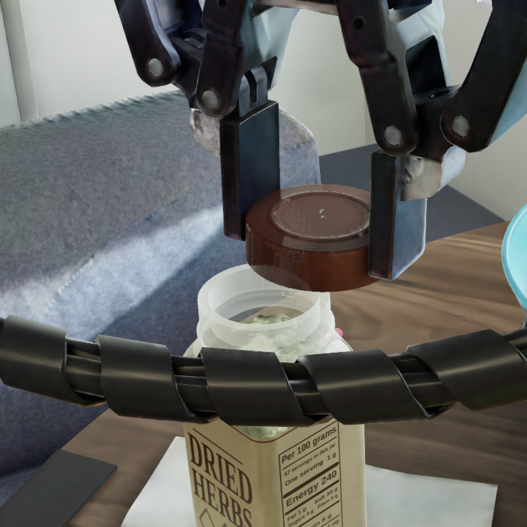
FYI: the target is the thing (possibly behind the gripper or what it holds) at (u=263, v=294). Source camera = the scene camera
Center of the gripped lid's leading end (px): (321, 253)
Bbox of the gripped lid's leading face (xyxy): [245, 218, 398, 293]
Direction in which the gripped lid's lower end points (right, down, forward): [0.00, 0.87, 0.49]
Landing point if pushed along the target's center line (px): (322, 264)
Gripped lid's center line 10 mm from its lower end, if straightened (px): (320, 223)

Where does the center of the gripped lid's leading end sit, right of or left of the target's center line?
Right

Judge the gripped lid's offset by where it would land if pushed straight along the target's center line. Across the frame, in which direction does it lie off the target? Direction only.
right

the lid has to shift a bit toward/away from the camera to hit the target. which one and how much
toward, 15 mm

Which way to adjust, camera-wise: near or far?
Near.

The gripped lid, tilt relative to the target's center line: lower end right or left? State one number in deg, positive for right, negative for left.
-3

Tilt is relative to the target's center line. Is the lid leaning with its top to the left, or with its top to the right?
Top to the right
